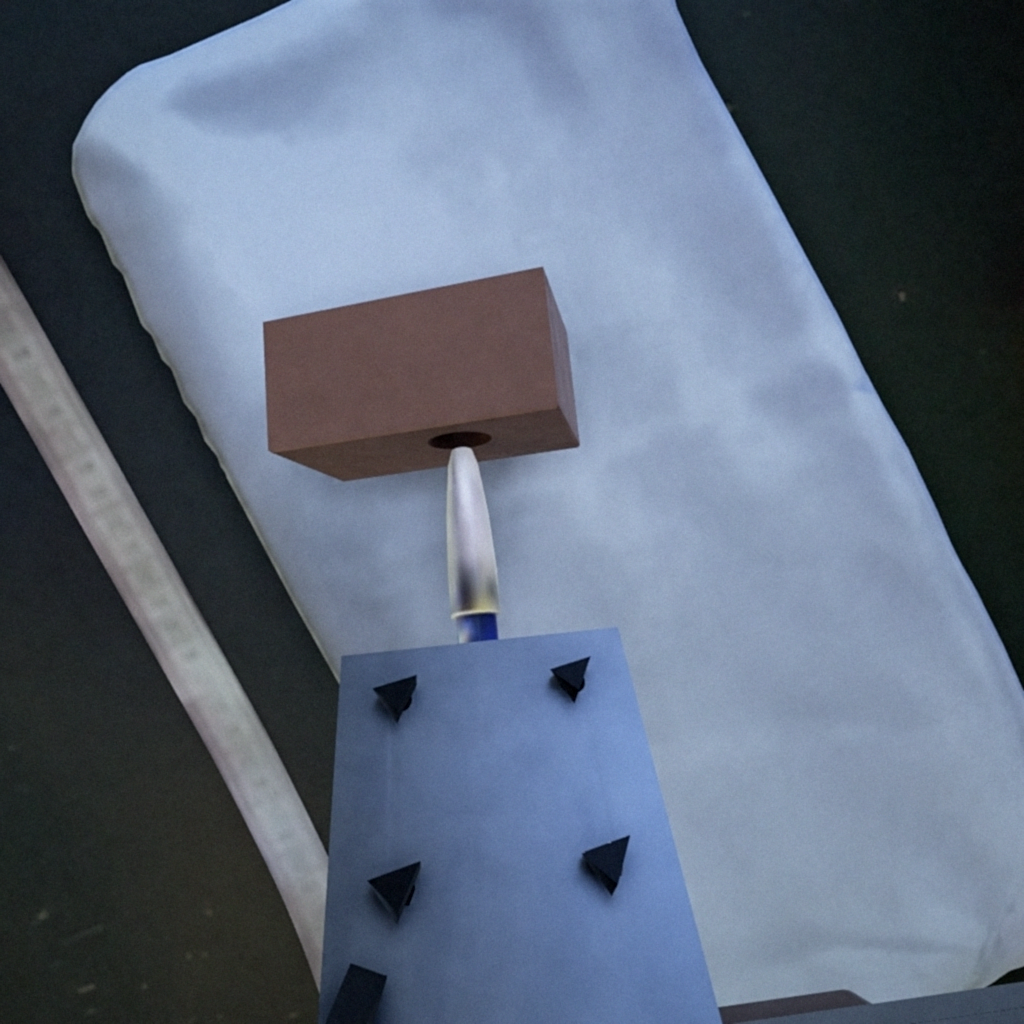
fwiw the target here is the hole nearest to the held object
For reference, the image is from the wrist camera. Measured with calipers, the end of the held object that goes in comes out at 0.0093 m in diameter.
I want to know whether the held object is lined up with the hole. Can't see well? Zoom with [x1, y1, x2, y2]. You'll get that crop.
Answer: [360, 400, 580, 620]
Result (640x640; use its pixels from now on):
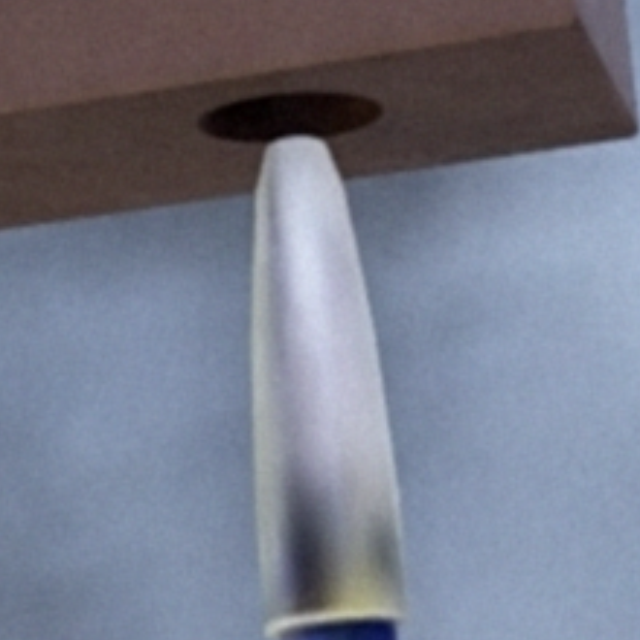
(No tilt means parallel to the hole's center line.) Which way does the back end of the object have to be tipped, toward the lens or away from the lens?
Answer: Away from the lens
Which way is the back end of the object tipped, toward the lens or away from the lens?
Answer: Toward the lens
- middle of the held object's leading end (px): (295, 142)
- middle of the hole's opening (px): (290, 118)
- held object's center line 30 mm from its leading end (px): (330, 542)
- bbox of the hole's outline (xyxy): [196, 91, 382, 143]
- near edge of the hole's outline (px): (288, 92)
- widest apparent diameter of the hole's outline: 187 px
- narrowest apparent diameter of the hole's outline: 49 px
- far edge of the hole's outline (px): (292, 142)
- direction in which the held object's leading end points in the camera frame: [-0.10, -0.95, 0.29]
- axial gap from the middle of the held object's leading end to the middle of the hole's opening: 2.3 mm
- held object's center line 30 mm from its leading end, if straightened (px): (330, 549)
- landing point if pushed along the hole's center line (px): (292, 113)
